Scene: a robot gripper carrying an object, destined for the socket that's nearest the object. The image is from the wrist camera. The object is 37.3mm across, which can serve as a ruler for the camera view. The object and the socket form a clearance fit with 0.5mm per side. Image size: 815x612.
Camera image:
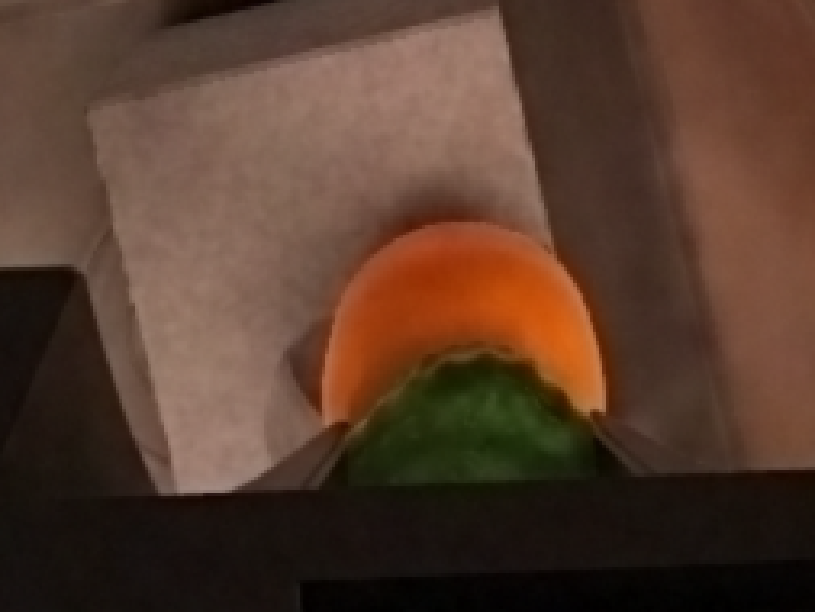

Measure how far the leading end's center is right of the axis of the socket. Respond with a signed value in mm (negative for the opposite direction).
+10.1
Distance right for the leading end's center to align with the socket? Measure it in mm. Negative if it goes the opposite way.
-10.1
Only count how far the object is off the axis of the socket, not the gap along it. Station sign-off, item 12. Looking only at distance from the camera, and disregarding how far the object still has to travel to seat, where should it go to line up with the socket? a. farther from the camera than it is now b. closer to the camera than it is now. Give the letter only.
a
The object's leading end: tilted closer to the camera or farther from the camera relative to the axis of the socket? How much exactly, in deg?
4 degrees farther
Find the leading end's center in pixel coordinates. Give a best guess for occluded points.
(462, 350)
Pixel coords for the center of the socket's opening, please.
(391, 421)
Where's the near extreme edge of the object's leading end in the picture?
(464, 217)
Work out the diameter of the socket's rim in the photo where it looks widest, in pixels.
255
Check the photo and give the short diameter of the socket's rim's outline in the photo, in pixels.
250
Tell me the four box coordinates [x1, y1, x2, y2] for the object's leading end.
[331, 220, 592, 484]
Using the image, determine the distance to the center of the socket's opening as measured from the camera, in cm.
20.7 cm
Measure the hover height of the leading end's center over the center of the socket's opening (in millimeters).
10.1
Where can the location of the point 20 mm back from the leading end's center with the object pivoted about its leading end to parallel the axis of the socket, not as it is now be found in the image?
(465, 432)
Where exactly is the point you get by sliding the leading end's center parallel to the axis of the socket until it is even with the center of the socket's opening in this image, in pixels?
(460, 315)
